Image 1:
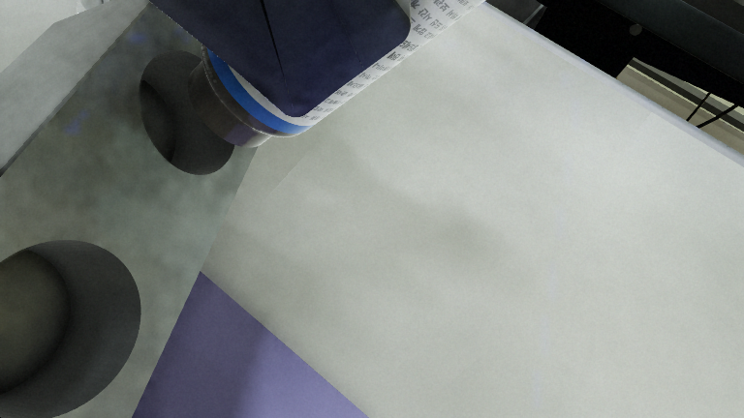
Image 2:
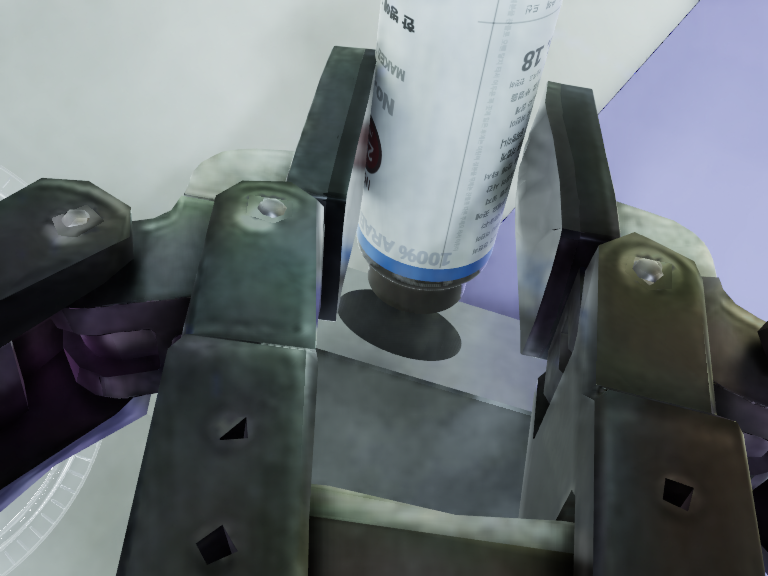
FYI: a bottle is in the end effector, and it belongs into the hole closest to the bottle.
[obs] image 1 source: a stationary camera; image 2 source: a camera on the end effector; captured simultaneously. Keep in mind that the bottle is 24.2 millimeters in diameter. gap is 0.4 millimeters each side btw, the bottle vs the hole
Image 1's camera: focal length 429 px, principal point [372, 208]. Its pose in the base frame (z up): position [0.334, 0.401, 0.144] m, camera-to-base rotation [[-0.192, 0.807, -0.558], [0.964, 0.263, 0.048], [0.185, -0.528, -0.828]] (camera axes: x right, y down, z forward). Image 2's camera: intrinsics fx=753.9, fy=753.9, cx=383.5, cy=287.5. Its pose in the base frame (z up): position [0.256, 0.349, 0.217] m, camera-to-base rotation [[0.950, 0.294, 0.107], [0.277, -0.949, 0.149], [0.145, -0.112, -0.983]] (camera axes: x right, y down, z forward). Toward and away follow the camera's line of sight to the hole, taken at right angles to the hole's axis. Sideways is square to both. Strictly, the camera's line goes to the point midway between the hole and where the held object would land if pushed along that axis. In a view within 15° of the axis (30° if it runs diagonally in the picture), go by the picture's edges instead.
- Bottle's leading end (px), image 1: [231, 106]
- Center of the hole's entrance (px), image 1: [194, 113]
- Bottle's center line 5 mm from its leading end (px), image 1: [247, 92]
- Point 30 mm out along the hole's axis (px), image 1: [321, 87]
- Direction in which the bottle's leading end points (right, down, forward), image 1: [-0.76, 0.40, 0.52]
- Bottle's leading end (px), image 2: [416, 278]
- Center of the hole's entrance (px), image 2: [399, 322]
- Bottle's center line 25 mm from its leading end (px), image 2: [437, 167]
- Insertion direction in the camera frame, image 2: [-0.31, 0.86, 0.40]
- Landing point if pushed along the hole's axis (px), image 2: [399, 322]
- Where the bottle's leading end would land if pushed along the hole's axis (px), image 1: [194, 113]
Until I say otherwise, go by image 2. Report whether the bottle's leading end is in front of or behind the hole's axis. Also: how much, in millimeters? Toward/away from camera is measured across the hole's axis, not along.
0.0 mm
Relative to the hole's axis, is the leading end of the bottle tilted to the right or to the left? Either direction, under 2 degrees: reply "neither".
Right
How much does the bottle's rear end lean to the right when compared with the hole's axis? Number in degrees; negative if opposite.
-7
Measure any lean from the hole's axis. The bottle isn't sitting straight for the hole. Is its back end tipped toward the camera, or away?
Toward
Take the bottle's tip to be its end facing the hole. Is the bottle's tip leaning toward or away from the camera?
It's leaning away from the camera.
